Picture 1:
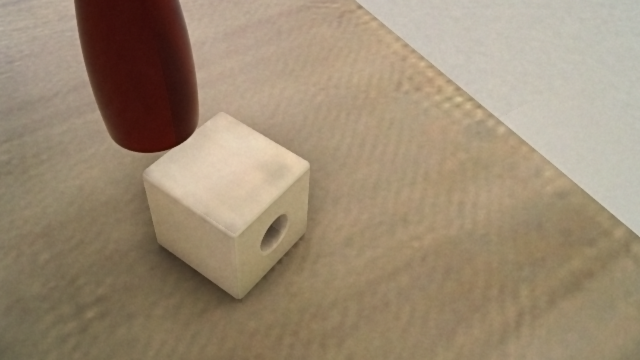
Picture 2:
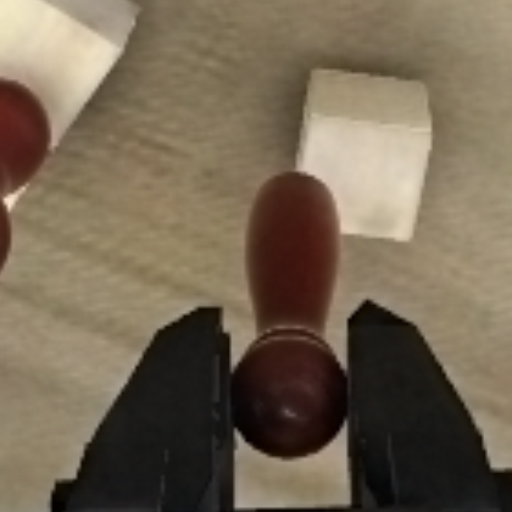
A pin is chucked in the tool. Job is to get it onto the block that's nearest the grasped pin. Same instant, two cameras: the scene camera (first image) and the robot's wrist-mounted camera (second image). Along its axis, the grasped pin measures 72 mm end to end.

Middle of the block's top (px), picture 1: (227, 166)
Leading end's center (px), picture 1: (154, 123)
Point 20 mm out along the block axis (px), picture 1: (224, 103)
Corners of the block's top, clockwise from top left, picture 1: (139, 171), (221, 107), (312, 161), (234, 235)
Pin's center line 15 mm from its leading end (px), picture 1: (140, 62)
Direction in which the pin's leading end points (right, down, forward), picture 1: [-0.02, 0.68, 0.73]
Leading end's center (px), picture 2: (293, 209)
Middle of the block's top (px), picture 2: (361, 181)
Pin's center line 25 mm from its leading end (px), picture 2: (292, 270)
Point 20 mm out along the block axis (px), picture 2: (366, 226)
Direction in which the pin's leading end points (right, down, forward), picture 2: [0.00, -0.29, 0.96]
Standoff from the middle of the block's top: 23 mm
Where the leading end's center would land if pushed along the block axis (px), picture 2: (294, 157)
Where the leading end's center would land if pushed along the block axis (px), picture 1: (166, 198)
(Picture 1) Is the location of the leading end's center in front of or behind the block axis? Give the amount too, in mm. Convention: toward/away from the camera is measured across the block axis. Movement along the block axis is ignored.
8 mm in front
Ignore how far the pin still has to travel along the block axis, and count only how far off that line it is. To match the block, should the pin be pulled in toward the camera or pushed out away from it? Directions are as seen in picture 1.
Pushed out
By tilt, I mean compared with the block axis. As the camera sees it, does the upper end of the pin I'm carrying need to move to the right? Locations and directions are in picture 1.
Yes
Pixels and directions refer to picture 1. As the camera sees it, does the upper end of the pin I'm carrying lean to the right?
No
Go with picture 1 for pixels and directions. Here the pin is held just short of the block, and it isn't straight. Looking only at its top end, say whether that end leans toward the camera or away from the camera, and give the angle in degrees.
Away from the camera, 2°
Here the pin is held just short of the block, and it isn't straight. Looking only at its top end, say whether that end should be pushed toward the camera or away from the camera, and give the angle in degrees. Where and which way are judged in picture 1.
Toward the camera, 2°
